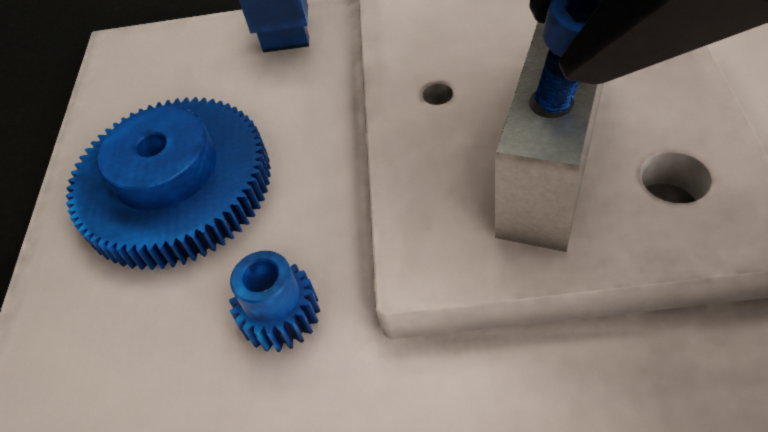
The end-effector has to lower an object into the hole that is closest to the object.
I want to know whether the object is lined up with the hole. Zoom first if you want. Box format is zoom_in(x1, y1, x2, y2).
zoom_in(440, 0, 650, 210)
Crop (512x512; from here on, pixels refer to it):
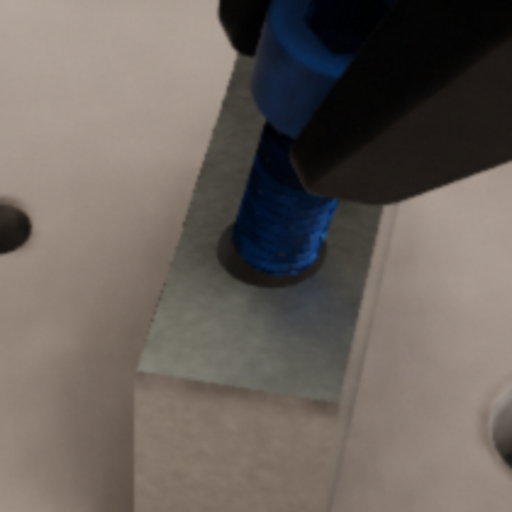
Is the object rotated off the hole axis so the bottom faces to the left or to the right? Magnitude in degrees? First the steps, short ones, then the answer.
Bottom at (275, 243)
20 mm back along its center line: (326, 92)
If it were straight, that would be at (291, 67)
The difference has a component of 36.9 px to the right
At about 12.42 px/mm, that's 36.9 / 12.42 = 3.0 mm
Its tail end leans asin(3.0 / 20) = 9° that way, so its bottom points to the left
So: Left, 9 deg
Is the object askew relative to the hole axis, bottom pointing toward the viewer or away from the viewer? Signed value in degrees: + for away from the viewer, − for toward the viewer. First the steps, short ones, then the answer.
Bottom at (275, 243)
20 mm back along its center line: (326, 92)
If it were straight, that would be at (291, 67)
The difference has a component of 20.0 px toward the viewer
At about 7.8 px/mm, that's 20.0 / 7.8 = 2.6 mm
Its tail end leans asin(2.6 / 20) = 7° that way, so its bottom points away from the viewer
So: +7
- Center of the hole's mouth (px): (271, 249)
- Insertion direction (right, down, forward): [0.13, 0.60, 0.79]
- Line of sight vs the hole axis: 46 deg
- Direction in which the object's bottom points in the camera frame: [0.01, 0.47, 0.88]
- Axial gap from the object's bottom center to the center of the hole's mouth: 1.4 mm
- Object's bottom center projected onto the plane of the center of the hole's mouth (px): (274, 253)
